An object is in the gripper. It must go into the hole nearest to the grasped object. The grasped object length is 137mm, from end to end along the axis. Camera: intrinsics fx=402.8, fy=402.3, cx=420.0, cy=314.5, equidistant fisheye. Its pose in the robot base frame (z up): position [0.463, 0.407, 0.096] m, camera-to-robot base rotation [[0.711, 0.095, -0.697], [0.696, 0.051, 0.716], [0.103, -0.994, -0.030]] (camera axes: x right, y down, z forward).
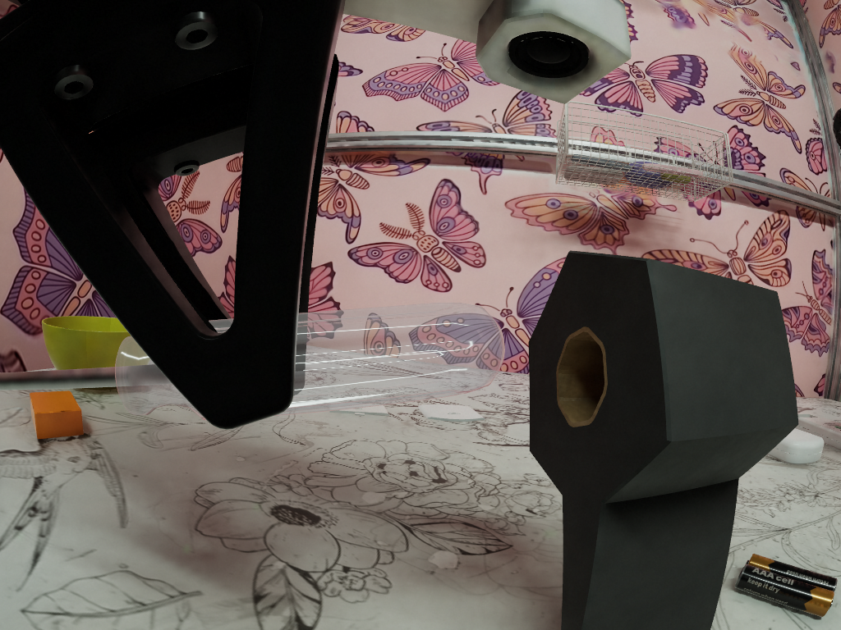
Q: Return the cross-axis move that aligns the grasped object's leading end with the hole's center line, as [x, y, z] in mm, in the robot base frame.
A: [2.4, -1.8, -5.6]

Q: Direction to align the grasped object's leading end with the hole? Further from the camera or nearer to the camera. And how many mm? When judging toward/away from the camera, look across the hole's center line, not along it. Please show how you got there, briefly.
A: Leading end at (498,343), hole at (579,377)
Gap along the axis ≈ 18.5 mm
Pushed straight in, it lands at (576,350)
Its miss has a component of 5.3 px further from the camera
Scale that way ≈ 2.31 px/mm
Offset = 5.3 / 2.31 = 2.3 mm
Answer: 2.3 mm nearer

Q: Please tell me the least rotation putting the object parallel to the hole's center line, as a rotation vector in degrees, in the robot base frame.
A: [-8, 6, -6]

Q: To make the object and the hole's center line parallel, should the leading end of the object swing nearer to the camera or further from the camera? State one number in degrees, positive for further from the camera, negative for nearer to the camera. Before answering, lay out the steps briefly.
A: If it were straight, the object would be seen about 71° from end-on
It's seen about 65° from end-on
Its tail end leans 71 - 65 = 6° nearer to the camera, so its leading end points further from the camera
Answer: -6

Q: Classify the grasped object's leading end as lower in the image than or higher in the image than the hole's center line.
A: higher

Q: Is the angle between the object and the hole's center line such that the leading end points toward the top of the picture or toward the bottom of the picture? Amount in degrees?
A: 11° up

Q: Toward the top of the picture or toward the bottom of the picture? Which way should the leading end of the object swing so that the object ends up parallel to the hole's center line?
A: down

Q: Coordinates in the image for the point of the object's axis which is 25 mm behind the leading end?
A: (376,357)

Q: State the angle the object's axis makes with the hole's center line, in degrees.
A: 12
